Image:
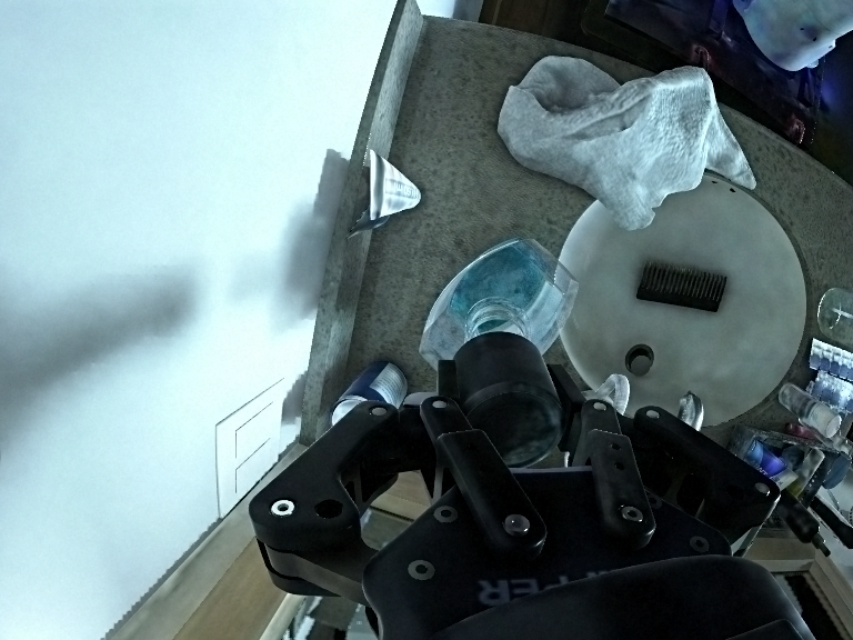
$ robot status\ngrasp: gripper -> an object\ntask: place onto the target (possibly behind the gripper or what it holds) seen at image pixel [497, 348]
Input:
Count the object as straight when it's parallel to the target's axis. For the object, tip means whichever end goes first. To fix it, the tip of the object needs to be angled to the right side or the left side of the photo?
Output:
It needs to be angled to the right side.
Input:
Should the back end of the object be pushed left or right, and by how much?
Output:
Left, 8°
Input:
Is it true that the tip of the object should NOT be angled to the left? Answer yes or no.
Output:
yes
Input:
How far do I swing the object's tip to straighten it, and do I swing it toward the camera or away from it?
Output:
10°, away from the camera
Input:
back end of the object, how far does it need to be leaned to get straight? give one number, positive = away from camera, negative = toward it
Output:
-10°
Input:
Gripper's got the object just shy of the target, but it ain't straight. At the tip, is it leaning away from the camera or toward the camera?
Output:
Toward
